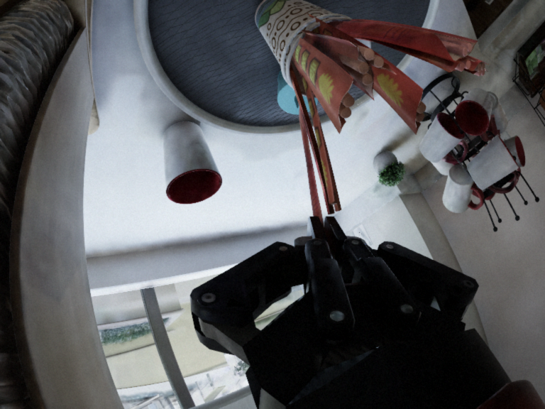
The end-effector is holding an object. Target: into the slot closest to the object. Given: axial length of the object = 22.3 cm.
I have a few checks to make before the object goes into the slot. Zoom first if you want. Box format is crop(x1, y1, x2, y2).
crop(250, 50, 360, 160)
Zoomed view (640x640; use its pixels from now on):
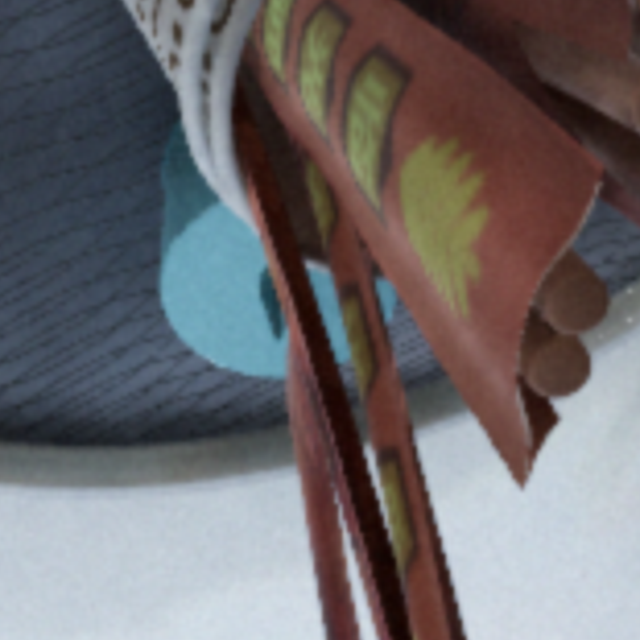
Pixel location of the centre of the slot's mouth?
(278, 289)
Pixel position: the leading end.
(288, 360)
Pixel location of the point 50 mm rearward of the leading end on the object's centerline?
(308, 464)
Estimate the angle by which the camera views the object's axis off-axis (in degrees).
26°
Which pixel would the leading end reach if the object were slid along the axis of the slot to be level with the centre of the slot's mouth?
(287, 341)
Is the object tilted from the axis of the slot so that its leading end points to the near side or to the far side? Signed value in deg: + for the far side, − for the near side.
13
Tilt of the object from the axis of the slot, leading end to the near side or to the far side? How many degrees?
far side, 13°
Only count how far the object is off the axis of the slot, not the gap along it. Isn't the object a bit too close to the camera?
No
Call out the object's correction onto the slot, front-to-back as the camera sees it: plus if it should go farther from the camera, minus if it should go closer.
-15.5 mm
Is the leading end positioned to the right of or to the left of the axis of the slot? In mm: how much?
right, 1.4 mm
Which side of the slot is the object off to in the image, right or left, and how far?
Right, 1.4 mm
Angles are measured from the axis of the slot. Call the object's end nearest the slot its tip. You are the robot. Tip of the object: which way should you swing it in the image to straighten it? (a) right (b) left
a
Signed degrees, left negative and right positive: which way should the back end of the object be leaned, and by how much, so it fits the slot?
-4°
